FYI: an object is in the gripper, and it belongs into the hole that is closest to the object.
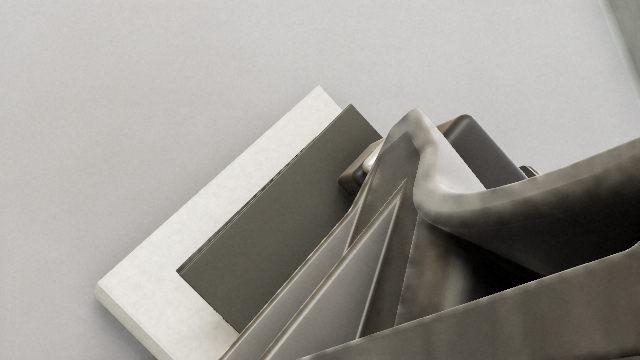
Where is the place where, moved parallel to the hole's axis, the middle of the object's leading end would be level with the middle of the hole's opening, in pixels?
(300, 270)

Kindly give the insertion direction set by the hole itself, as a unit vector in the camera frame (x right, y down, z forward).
[-0.38, 0.26, 0.89]

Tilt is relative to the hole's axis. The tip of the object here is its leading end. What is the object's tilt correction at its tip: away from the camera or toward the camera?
The tip needs 7.8° toward the camera.

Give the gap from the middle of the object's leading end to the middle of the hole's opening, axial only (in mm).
33

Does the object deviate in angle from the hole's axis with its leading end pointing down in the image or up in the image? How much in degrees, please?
6.1° up

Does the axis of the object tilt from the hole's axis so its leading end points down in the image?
No

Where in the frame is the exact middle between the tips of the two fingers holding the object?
(459, 145)

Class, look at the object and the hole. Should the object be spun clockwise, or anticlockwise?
clockwise

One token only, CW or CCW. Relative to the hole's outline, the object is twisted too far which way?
CCW

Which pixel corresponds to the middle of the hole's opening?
(313, 260)

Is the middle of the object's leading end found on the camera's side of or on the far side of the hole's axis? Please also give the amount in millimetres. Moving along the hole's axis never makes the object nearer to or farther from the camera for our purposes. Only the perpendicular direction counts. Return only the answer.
6 mm to the camera's side
